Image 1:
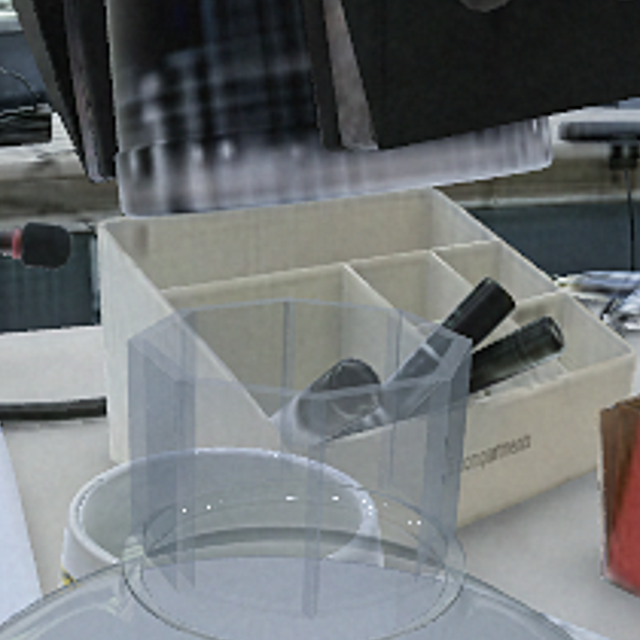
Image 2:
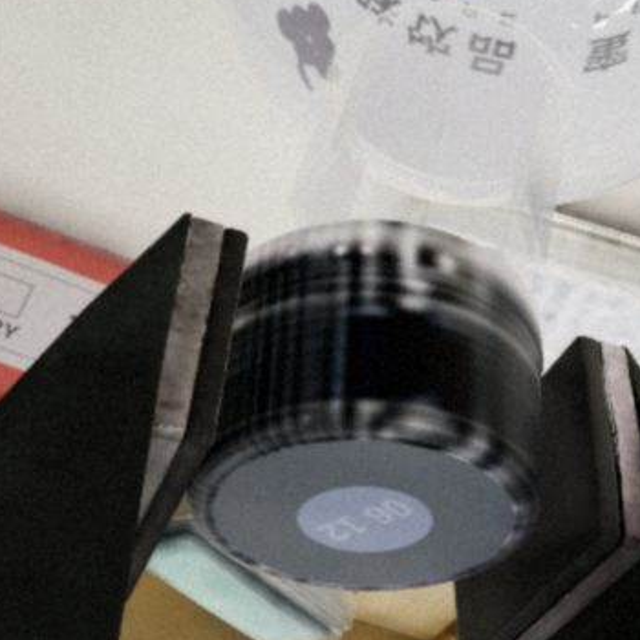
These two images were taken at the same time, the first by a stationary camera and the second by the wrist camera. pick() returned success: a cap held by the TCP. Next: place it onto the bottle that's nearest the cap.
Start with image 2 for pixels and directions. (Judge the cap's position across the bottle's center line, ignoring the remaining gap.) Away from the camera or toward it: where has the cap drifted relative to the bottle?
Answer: Away from it

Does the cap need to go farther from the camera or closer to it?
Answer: Closer to the camera, by 1.9 mm.

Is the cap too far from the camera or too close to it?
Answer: Too far from the camera, by 1.9 mm.

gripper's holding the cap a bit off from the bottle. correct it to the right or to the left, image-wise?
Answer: to the right

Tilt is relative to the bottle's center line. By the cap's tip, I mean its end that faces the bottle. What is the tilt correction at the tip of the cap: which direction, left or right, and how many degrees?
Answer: Right, 10°

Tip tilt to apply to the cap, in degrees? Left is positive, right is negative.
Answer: -10°

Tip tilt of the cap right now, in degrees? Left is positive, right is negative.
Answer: +10°
